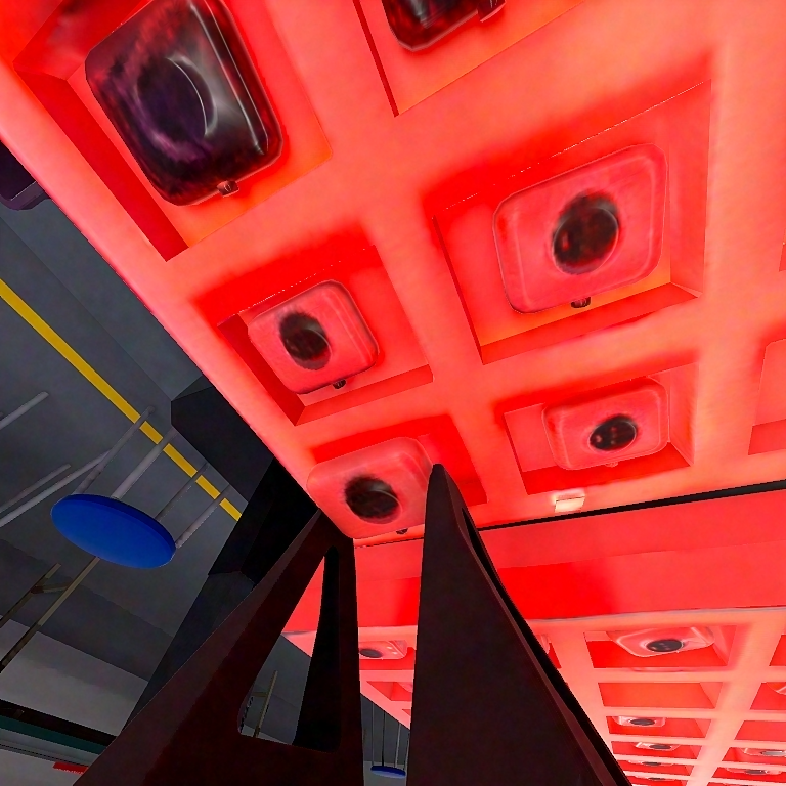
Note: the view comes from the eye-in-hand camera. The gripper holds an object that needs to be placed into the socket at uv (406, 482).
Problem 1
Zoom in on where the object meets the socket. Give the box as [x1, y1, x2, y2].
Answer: [120, 140, 520, 540]
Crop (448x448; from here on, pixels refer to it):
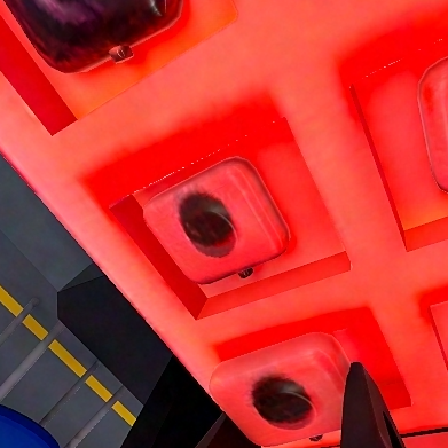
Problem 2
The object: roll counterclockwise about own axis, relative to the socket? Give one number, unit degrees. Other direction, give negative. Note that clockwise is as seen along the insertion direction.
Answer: 1
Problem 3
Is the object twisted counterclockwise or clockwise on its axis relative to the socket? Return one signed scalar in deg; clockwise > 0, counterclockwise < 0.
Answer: -1
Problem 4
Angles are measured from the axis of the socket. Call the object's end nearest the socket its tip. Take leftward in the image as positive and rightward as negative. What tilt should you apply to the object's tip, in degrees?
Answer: -2°
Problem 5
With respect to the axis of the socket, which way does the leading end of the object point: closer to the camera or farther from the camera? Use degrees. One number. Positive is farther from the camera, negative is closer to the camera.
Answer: 3
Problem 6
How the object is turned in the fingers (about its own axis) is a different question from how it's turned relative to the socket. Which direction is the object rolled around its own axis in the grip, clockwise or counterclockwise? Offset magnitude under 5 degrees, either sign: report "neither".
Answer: neither
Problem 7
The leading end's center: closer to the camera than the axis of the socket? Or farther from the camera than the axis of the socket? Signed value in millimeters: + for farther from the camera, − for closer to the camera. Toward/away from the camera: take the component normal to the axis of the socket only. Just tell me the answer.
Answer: -24.5
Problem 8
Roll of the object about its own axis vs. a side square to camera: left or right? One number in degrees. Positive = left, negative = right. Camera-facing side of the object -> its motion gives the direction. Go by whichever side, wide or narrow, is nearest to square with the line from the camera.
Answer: 32
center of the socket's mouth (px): (321, 382)
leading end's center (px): (291, 383)
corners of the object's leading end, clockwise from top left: (205, 365), (329, 322), (373, 401), (261, 431)
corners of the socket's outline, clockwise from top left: (226, 359), (376, 319), (414, 405), (280, 430)
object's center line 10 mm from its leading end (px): (287, 410)
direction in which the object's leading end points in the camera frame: [0.06, -0.53, 0.85]
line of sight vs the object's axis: 48 degrees
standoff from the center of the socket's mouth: 22.6 mm
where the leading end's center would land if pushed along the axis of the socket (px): (299, 334)
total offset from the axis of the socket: 26.7 mm
